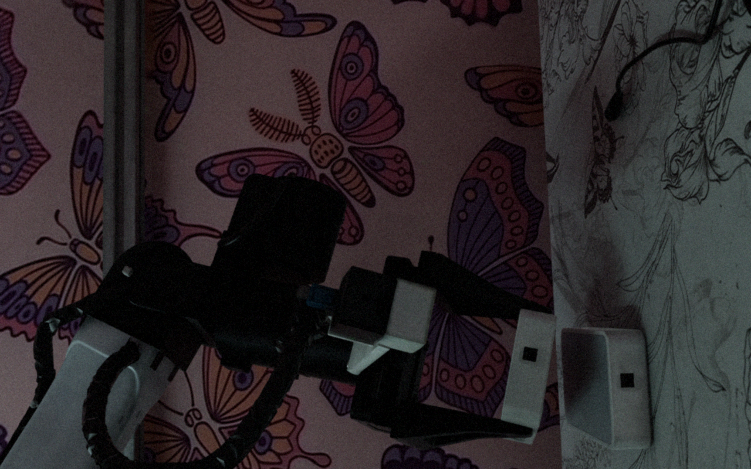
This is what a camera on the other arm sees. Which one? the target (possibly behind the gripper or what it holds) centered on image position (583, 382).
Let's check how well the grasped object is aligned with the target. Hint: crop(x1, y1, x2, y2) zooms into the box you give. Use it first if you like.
crop(470, 249, 690, 469)
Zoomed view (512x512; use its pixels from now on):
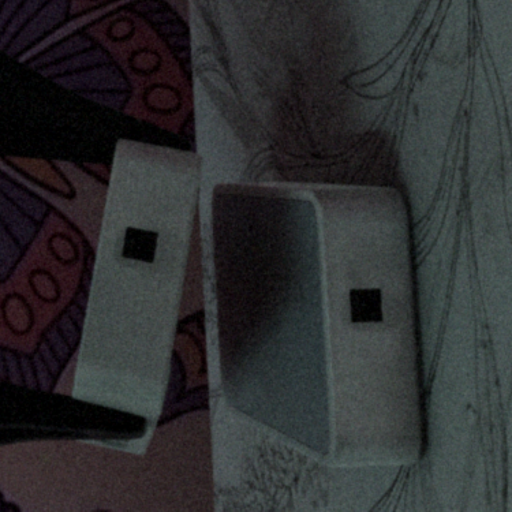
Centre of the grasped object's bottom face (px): (174,314)
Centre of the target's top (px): (265,311)
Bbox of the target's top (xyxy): [209, 181, 336, 475]
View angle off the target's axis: 74°
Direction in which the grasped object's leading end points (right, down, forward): [0.96, 0.17, -0.22]
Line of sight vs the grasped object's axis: 88°
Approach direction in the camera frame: [1.00, -0.02, 0.02]
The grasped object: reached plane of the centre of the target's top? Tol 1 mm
No
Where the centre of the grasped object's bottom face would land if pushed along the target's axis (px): (260,312)
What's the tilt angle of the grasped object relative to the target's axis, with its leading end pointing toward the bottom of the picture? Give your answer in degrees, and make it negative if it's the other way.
14
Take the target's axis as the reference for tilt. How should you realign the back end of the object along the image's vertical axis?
Tilt it down
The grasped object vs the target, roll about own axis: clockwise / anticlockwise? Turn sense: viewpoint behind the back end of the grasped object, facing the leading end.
Anticlockwise
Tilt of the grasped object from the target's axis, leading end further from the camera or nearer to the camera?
Nearer
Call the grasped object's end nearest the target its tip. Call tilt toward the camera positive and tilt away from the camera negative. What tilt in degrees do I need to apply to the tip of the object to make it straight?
-12°
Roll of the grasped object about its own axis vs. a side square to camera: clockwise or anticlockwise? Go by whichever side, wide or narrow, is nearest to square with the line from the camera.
Anticlockwise
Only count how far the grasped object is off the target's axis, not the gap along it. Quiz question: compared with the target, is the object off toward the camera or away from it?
Away from it
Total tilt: 18°
